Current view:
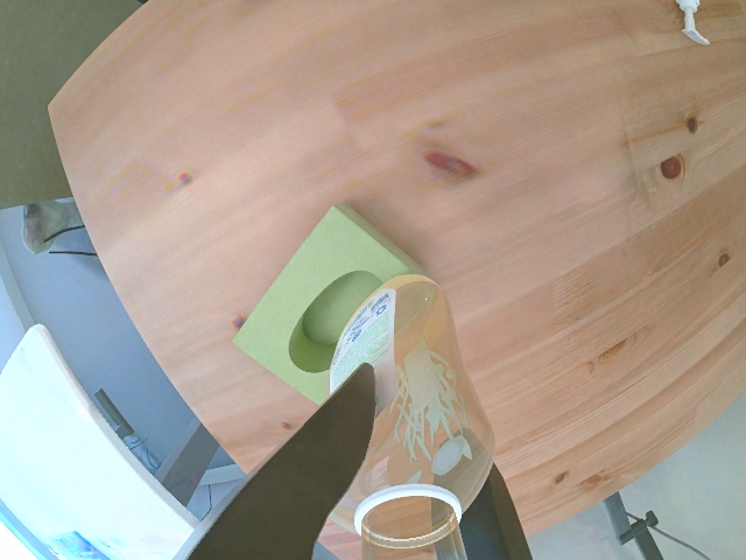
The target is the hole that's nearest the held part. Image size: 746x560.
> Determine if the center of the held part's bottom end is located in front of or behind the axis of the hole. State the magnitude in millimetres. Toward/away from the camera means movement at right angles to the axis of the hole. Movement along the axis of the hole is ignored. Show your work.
Leading end at (384, 325), hole at (334, 325)
Gap along the axis ≈ 5.4 mm
Pushed straight in, it lands at (384, 321)
Its miss has a component of 10.9 px toward the viewer
Scale that way ≈ 1.56 px/mm
Offset = 10.9 / 1.56 = 7.0 mm
Final answer: 7.0 mm in front

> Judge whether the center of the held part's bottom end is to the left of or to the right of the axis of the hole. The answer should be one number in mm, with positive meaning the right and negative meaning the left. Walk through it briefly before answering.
Leading end at (384, 325), hole at (334, 325)
Gap along the axis ≈ 5.4 mm
Pushed straight in, it lands at (384, 321)
Its miss has a component of 48.5 px to the right
Scale that way ≈ 1.71 px/mm
Offset = 48.5 / 1.71 = 28.4 mm
Final answer: +28.4

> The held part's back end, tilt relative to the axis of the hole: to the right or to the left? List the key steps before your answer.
Leading end at (384, 325)
50 mm back along its center line: (390, 367)
If it were straight, that would be at (385, 371)
The difference has a component of 3.9 px to the right
At about 2.31 px/mm, that's 3.9 / 2.31 = 1.7 mm
Its back end leans asin(1.7 / 50) = 2° that way, so its leading end points to the left
Final answer: right

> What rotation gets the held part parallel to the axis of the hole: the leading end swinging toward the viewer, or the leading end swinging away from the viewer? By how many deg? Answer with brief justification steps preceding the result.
If it were straight, the held part would be seen about 24° from end-on
It's seen about 21° from end-on
Its back end leans 24 - 21 = 3° toward the viewer, so its leading end points away from the viewer
Final answer: 3° toward
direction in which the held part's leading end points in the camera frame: [-0.02, -0.23, 0.97]
